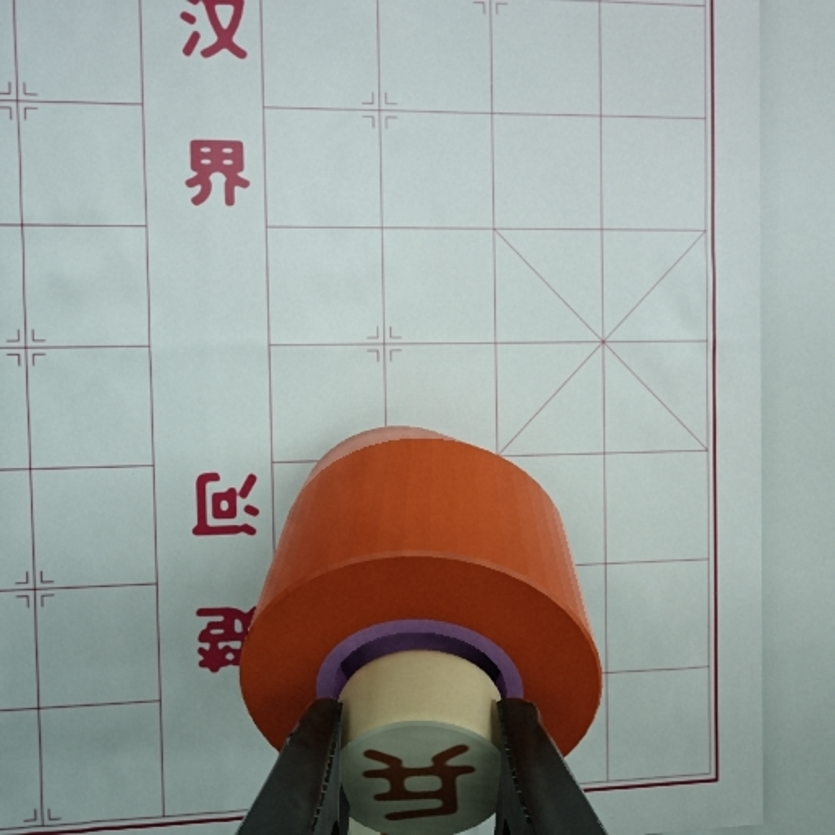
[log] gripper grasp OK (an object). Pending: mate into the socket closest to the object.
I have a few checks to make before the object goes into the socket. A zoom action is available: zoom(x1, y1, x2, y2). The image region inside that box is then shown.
zoom(210, 455, 590, 835)
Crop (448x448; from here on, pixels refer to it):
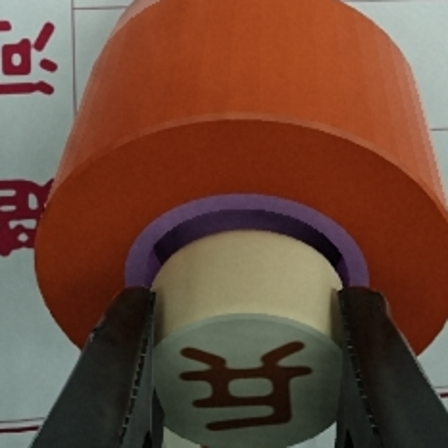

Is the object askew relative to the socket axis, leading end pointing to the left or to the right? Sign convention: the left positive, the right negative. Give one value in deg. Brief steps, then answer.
Leading end at [247, 296]
10 mm back along its center line: [247, 368]
If it were straight, that would be at [244, 370]
The difference has a component of 2.4 px to the right
At about 8.58 px/mm, that's 2.4 / 8.58 = 0.3 mm
Its tail end leans asin(0.3 / 10) = 2° that way, so its leading end points to the left
So: +2

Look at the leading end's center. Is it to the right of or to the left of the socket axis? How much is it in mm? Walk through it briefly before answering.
Leading end at [247, 296], socket at [246, 284]
Gap along the axis ≈ 4.0 mm
Pushed straight in, it lands at [248, 271]
Its miss has a component of 1.6 px to the right
Scale that way ≈ 7.51 px/mm
Offset = 1.6 / 7.51 = 0.2 mm
So: 0.2 mm right

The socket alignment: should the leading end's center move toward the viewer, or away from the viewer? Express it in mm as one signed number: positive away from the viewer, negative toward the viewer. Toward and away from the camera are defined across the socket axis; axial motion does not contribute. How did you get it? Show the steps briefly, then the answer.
Leading end at [247, 296], socket at [246, 284]
Gap along the axis ≈ 4.0 mm
Pushed straight in, it lands at [248, 271]
Its miss has a component of 13.0 px toward the viewer
Scale that way ≈ 5.19 px/mm
Offset = 13.0 / 5.19 = 2.5 mm
So: +2.5

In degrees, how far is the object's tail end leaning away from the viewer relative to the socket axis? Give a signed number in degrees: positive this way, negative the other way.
-1

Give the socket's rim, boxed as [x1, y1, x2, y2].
[144, 208, 349, 350]

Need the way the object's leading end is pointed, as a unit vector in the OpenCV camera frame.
[0.00, -0.45, 0.89]

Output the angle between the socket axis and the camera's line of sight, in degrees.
51

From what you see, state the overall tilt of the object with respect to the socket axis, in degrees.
2
